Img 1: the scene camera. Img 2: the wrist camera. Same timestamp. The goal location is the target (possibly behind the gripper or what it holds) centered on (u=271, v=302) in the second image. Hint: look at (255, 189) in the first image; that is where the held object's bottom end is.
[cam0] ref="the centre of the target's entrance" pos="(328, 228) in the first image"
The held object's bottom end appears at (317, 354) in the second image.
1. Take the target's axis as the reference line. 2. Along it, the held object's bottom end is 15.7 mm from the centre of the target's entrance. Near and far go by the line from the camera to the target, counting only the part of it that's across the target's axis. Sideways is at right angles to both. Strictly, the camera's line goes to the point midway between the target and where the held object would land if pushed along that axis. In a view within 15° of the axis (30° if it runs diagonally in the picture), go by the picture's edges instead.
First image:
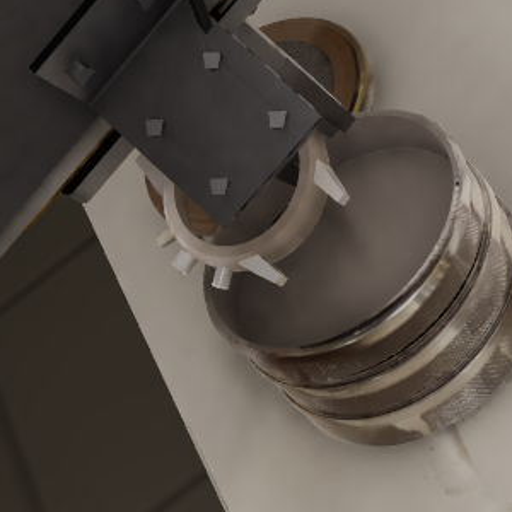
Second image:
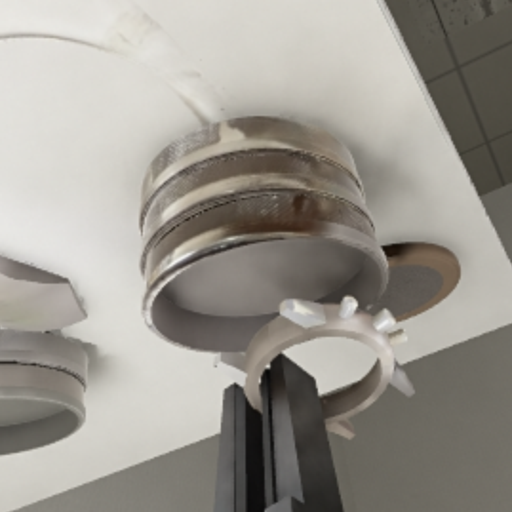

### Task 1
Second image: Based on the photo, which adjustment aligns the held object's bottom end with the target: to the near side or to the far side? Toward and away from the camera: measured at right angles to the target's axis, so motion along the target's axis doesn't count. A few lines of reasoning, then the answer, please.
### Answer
The second image: leading end at (317, 354), target at (271, 302)
The first image: leading end at (255, 189), target at (328, 228)
Let g be the gap along the axis, d the offset away from the second image's camera, and s the offset to the right in the second image
s ≈ 9.9 mm
In the second image it looks 15.7 mm out along the axis: 0.9 g + 0.45 d - 0.01 s = 15.7
In the first image it looks -6.3 mm across the axis (right is positive): 0.52 d - 0.85 s = -6.3
Solving: g = 15.5 mm, d = 4.1 mm
Answer: Near side
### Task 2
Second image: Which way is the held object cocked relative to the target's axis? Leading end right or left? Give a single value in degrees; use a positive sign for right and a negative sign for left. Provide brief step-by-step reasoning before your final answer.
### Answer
Leading end at (317, 354)
10 mm back along its center line: (322, 384)
If it were straight, that would be at (324, 390)
The difference has a component of 0.8 px left
At about 3.88 px/mm, that's 0.8 / 3.88 = 0.2 mm
Its back end leans asin(0.2 / 10) = 1° that way, so its leading end points right
Answer: 1
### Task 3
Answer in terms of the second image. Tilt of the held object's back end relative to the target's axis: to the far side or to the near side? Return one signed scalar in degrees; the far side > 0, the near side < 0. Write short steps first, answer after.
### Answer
If it were straight, the held object would be seen about 69° from end-on
It's seen about 49° from end-on
Its back end leans 69 - 49 = 20° to the near side, so its leading end points to the far side
Answer: -20
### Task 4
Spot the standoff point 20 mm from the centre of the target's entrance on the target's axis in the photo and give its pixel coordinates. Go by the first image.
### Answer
(282, 176)
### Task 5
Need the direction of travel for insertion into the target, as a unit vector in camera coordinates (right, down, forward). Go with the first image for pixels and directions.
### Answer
[0.54, 0.54, 0.65]
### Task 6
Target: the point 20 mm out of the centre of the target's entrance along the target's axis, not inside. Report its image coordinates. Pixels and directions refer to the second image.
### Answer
(282, 372)
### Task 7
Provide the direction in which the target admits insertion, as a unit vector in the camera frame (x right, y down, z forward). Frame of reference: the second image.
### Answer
[-0.22, -0.78, 0.59]
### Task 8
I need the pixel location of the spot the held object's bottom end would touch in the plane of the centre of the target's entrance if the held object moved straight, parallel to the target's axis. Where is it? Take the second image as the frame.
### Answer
(307, 302)
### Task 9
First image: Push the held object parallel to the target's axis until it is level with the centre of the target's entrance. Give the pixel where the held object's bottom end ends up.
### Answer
(291, 228)
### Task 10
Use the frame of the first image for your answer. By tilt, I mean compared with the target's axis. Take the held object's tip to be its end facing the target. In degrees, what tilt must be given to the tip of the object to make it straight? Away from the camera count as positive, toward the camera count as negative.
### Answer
-17°
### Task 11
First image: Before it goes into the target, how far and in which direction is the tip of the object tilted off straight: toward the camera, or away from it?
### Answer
17° away from the camera
